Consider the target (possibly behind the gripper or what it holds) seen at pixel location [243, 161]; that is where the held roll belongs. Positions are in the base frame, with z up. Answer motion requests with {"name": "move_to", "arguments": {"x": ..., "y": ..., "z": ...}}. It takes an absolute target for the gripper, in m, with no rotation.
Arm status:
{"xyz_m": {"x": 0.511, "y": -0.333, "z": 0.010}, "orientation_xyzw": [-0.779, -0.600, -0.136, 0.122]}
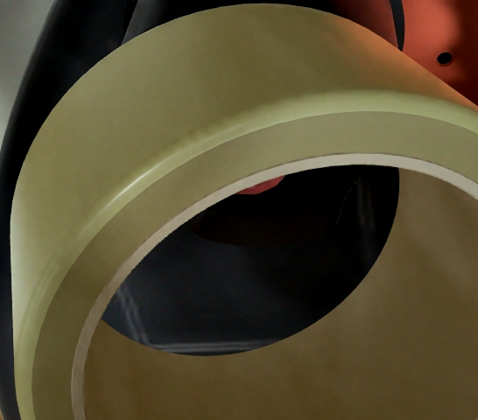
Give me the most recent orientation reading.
[-0.779, -0.600, -0.136, 0.122]

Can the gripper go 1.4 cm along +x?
{"name": "move_to", "arguments": {"x": 0.525, "y": -0.333, "z": 0.010}}
